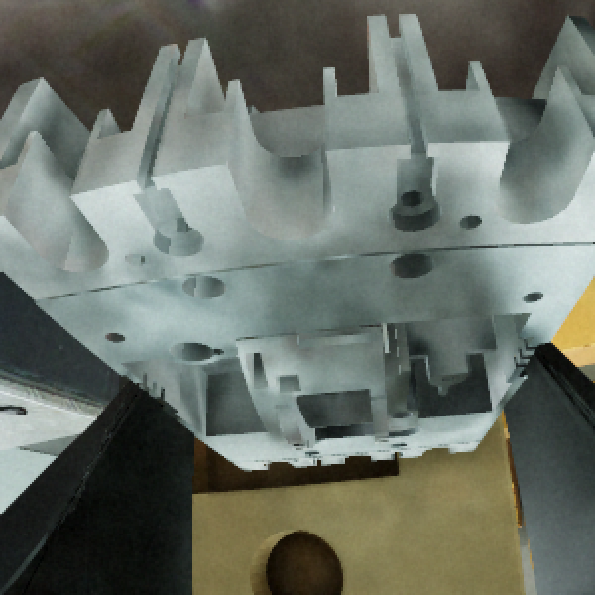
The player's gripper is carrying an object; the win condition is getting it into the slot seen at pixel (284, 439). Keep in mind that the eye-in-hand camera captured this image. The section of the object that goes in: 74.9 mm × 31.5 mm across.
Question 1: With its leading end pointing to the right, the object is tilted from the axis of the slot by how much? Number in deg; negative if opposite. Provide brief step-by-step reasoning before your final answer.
Leading end at (354, 416)
50 mm back along its center line: (341, 356)
If it were straight, that would be at (318, 370)
The difference has a component of 21.9 px to the right
At about 4.14 px/mm, that's 21.9 / 4.14 = 5.3 mm
Its tail end leans asin(5.3 / 50) = 6° that way, so its leading end points to the left
Answer: -6
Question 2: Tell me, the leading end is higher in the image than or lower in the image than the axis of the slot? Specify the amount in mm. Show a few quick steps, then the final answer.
Leading end at (354, 416), slot at (284, 439)
Gap along the axis ≈ 5.9 mm
Pushed straight in, it lands at (357, 419)
Its miss has a component of 18.9 px toward the top of the picture
Scale that way ≈ 2.87 px/mm
Offset = 18.9 / 2.87 = 6.6 mm
Answer: 6.6 mm higher
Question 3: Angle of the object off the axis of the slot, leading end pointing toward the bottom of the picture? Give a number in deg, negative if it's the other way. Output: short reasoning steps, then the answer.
Leading end at (354, 416)
50 mm back along its center line: (341, 356)
If it were straight, that would be at (318, 370)
The difference has a component of 13.9 px toward the top of the picture
At about 4.03 px/mm, that's 13.9 / 4.03 = 3.4 mm
Its tail end leans asin(3.4 / 50) = 4° that way, so its leading end points toward the bottom of the picture
Answer: 4
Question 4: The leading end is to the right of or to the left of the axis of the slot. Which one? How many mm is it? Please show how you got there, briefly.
Leading end at (354, 416), slot at (284, 439)
Gap along the axis ≈ 5.9 mm
Pushed straight in, it lands at (357, 419)
Its miss has a component of 72.2 px to the right
Scale that way ≈ 2.84 px/mm
Offset = 72.2 / 2.84 = 25.4 mm
Answer: 25.4 mm right
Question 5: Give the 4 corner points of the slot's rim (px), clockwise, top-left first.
(187, 406), (389, 380), (399, 475), (188, 494)
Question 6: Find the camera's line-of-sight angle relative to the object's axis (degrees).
17
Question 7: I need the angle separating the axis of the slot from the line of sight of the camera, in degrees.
20
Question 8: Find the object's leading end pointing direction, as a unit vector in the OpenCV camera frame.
[0.00, 0.35, 0.94]
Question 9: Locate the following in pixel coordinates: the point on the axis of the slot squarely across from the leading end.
(279, 436)
